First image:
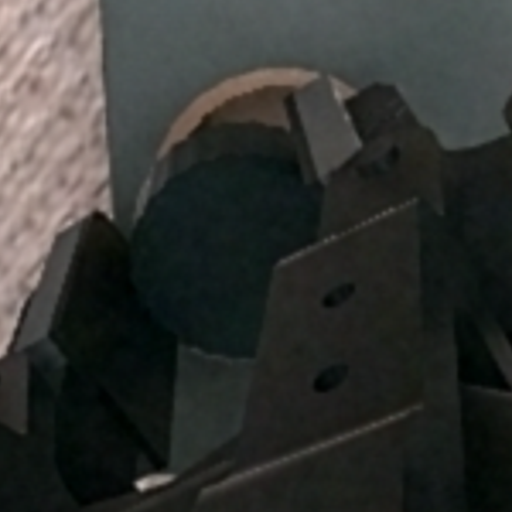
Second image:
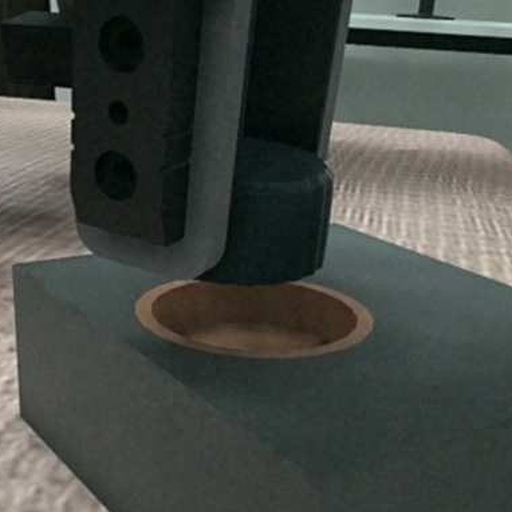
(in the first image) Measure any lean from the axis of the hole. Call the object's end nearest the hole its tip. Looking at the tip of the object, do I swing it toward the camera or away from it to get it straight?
Away
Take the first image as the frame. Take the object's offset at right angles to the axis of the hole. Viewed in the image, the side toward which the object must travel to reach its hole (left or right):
Right
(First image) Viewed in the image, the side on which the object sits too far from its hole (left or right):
Left
